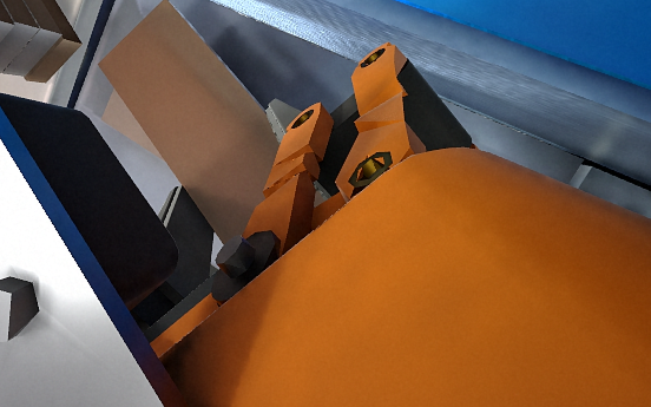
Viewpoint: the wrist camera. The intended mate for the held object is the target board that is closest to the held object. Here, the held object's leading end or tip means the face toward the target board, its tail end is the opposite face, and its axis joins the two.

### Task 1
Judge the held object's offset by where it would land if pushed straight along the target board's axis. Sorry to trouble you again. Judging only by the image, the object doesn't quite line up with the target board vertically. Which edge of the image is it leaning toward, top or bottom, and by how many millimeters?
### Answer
Bottom, 9 mm
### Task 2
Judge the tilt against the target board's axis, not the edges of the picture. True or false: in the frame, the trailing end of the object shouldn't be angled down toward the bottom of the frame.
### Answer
False
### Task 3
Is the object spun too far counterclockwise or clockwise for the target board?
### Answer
Clockwise
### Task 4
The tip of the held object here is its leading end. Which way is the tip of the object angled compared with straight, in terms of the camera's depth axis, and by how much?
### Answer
Away from the camera, 6.3°
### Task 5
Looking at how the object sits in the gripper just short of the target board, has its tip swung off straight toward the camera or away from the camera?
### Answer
Its tip has swung 6.3° away from the camera.
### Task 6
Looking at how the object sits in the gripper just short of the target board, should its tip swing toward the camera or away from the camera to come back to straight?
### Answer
Its tip should swing 6.3° toward the camera.
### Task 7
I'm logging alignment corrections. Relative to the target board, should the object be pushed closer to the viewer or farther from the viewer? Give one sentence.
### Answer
It should be pushed farther from the viewer.
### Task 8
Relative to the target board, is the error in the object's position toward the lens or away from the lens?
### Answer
Toward the lens
